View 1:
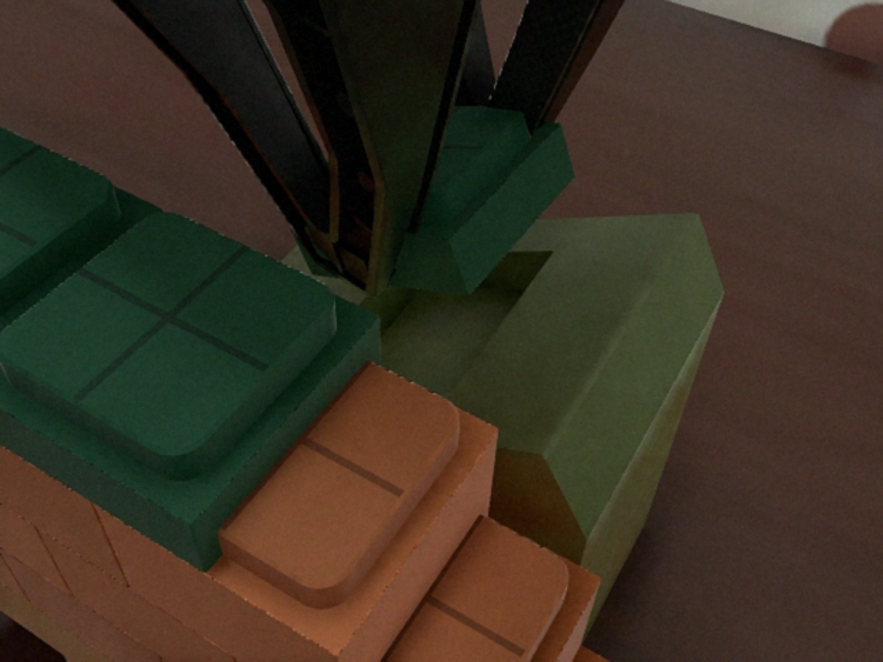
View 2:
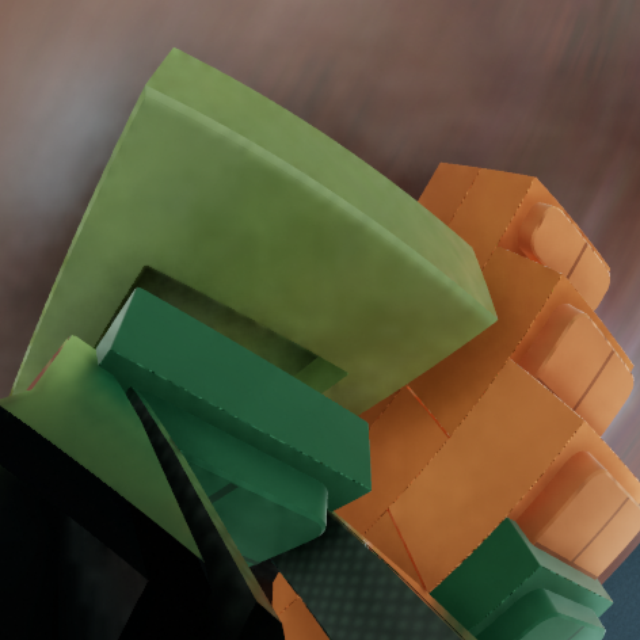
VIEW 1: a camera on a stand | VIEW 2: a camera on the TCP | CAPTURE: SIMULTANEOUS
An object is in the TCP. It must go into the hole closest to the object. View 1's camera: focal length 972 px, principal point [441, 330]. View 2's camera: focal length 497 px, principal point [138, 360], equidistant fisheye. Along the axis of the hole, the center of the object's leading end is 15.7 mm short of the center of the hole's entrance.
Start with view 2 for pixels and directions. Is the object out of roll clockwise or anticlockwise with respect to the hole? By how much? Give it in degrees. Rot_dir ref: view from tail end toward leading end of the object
clockwise, 1.4 degrees

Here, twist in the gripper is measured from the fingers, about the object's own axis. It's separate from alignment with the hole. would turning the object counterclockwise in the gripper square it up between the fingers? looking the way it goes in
no

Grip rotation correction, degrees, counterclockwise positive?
-9.2°

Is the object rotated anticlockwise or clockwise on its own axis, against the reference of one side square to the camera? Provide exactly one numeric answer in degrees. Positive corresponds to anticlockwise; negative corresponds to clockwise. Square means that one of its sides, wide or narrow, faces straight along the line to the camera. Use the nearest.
-23.2

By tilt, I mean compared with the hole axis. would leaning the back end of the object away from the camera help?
yes

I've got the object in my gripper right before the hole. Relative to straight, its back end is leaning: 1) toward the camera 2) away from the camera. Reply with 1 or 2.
1

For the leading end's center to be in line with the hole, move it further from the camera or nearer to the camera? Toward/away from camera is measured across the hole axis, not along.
further

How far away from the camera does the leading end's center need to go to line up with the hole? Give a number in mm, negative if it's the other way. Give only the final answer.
10.9

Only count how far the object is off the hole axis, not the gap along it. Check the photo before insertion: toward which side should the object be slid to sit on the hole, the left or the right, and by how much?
The left, 0.6 mm

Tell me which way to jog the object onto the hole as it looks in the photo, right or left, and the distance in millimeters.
Left, 0.6 millimeters
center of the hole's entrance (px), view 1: [423, 314]
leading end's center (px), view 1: [442, 226]
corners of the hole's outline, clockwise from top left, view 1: [403, 253], [554, 250], [449, 393], [296, 377]
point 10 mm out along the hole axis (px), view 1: [398, 268]
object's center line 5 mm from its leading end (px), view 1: [432, 198]
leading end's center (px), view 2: [191, 428]
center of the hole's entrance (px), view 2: [197, 380]
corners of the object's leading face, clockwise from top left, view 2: [137, 285], [369, 423], [223, 514], [44, 428]
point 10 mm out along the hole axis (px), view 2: [186, 432]
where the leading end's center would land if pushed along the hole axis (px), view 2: [210, 337]
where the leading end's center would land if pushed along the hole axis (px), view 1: [481, 302]

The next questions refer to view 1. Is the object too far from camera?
No

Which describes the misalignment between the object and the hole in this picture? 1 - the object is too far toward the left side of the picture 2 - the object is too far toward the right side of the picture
2

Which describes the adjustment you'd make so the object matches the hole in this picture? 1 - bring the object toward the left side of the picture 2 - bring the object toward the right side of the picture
1
